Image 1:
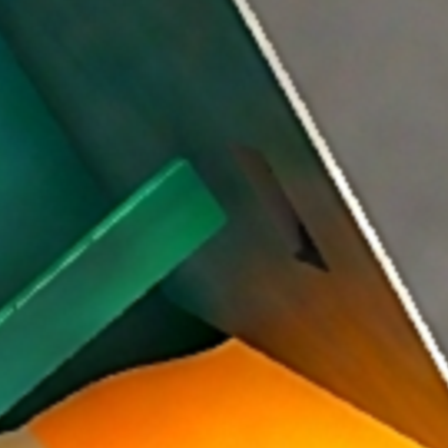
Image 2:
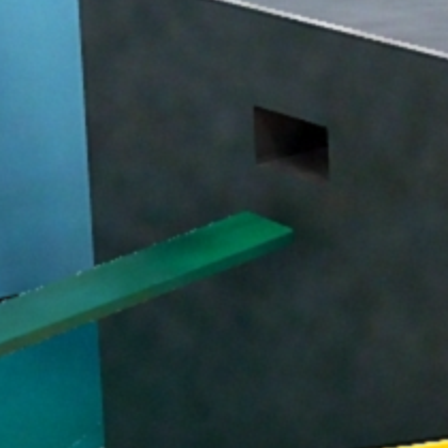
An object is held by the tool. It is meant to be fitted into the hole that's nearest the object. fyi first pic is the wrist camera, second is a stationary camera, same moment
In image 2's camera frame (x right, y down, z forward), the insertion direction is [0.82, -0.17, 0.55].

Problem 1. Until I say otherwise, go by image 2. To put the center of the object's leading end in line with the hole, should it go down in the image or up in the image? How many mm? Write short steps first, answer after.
Leading end at [271, 226], hole at [290, 146]
Gap along the axis ≈ 1.9 mm
Pushed straight in, it lands at [284, 222]
Its miss has a component of 72.6 px down in the image
Scale that way ≈ 9.01 px/mm
Offset = 72.6 / 9.01 = 8.1 mm
So: 8.1 mm up

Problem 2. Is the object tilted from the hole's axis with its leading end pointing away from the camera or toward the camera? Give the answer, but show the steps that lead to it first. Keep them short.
If it were straight, the object would be seen about 55° from end-on
It's seen about 51° from end-on
Its tail end leans 55 - 51 = 4° toward the camera, so its leading end points away from the camera
So: away

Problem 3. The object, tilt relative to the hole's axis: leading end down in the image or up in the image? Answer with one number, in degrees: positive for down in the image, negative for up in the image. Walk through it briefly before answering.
Leading end at [271, 226]
30 mm back along its center line: [63, 305]
If it were straight, that would be at [46, 287]
The difference has a component of 21.0 px down in the image
At about 9.54 px/mm, that's 21.0 / 9.54 = 2.2 mm
Its tail end leans asin(2.2 / 30) = 4° that way, so its leading end points up in the image
So: -4

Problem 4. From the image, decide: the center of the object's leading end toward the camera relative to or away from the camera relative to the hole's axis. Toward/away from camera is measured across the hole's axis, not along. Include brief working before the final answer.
Image 2: leading end at [271, 226], hole at [290, 146]
Image 1: leading end at [204, 187], hole at [277, 206]
Let g be the gap along the axis, d the offset away from image 2's camera, and s the offset downward in image 2
s ≈ 8.1 mm
In image 2 it looks 4.4 mm out along the axis: 0.81 g + 0.58 d - 0.01 s = 4.4
In image 1 it looks -5.5 mm across the axis (down is positive): -1.0 d - 0.07 s = -5.5
Solving: g = 2.0 mm, d = 4.9 mm
So: away
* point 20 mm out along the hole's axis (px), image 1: [90, 346]
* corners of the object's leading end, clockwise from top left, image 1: [178, 154], [185, 158], [230, 219], [223, 215]
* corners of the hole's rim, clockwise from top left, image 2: [252, 104], [327, 127], [330, 188], [255, 164]
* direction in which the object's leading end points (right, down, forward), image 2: [0.76, -0.23, 0.61]
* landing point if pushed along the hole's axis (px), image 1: [221, 174]

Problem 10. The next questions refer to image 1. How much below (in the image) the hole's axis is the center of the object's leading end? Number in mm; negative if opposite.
-5.3
